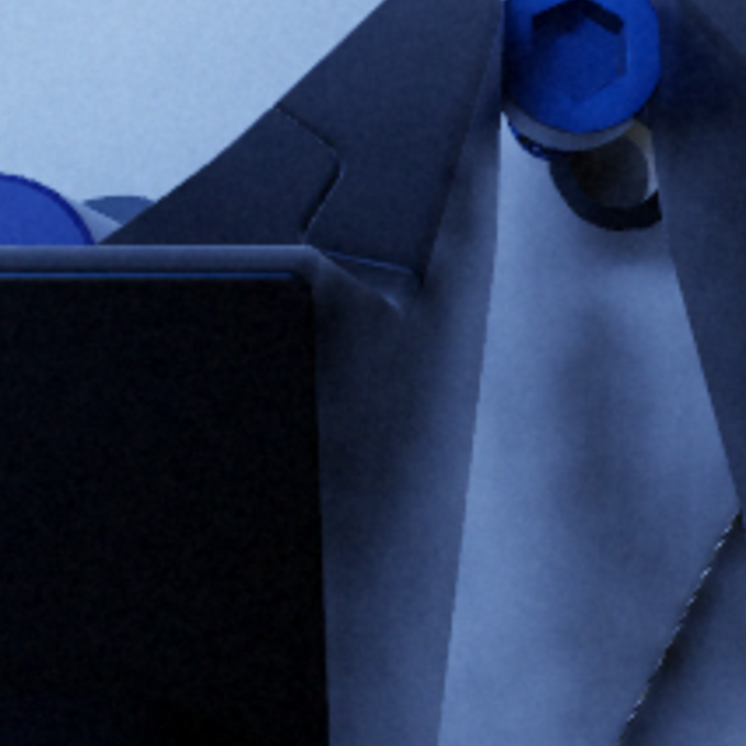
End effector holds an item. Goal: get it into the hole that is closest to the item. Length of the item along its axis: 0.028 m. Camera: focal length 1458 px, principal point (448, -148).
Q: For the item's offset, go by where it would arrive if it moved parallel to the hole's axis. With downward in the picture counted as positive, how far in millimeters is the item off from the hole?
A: -2.8 mm
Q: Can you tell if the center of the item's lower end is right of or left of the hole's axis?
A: Left
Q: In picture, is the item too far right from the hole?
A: No
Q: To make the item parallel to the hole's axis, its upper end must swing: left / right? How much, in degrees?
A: 1° right
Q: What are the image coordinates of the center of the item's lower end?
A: (550, 114)
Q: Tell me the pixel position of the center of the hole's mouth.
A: (617, 160)
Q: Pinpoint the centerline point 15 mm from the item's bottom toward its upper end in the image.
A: (564, 81)
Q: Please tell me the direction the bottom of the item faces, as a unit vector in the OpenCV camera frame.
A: [-0.01, 0.34, 0.94]
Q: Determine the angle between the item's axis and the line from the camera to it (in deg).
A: 11
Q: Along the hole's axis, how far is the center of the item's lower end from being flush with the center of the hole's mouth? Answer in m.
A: Can't tell exactly when looking along the axis: probably 0.0020 to 0.0170 m. A side view would help.
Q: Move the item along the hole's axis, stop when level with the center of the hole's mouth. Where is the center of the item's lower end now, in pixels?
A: (543, 130)
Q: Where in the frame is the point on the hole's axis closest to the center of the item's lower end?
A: (629, 146)
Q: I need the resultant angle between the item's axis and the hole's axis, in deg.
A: 1
